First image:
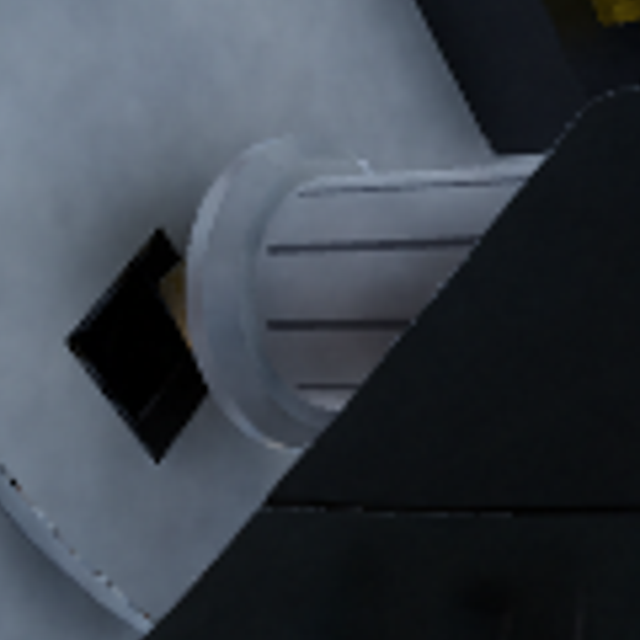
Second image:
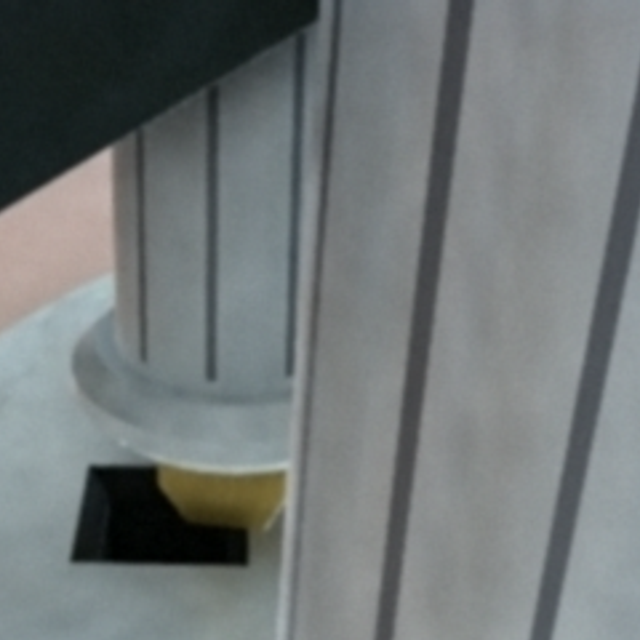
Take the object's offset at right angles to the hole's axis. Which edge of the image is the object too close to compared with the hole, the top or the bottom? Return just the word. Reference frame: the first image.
top

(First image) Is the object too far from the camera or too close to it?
Too far from the camera, by 4.1 mm.

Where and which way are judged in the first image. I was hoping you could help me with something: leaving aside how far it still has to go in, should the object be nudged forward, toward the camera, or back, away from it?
forward

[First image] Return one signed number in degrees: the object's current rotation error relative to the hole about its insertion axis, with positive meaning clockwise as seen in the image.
9
